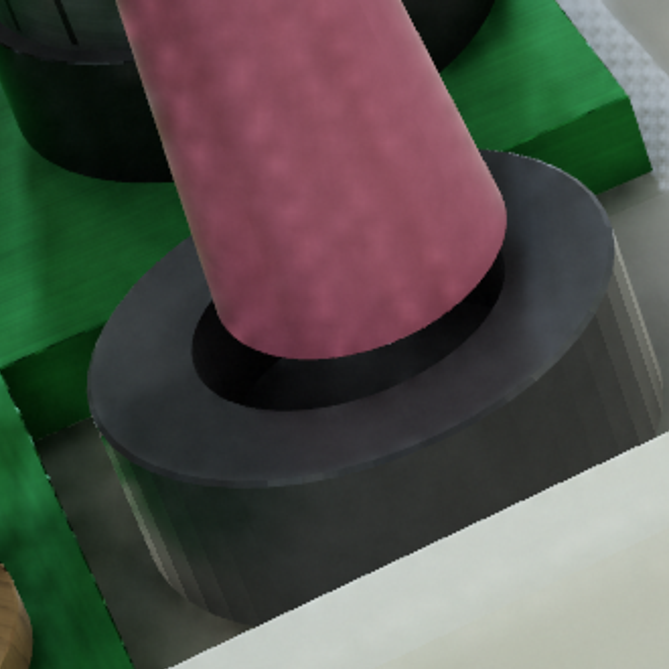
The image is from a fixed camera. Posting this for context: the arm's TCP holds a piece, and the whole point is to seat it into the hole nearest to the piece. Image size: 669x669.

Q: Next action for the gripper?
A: Swing the piece's rear end 5° away from the camera, pivoting on its leading end. Move the piece 4.1 mm left and 1.8 mm toward the camera. Then push it straight in.
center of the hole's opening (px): [347, 307]
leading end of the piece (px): [359, 255]
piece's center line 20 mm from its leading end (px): [313, 144]
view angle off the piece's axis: 53°
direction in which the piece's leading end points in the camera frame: [0.27, 0.72, 0.64]
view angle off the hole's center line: 58°
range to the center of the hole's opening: 62.5 cm
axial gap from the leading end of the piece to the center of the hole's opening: 6.1 mm
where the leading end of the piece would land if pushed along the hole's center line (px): [373, 290]
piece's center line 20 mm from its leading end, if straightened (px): [315, 136]
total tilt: 5°
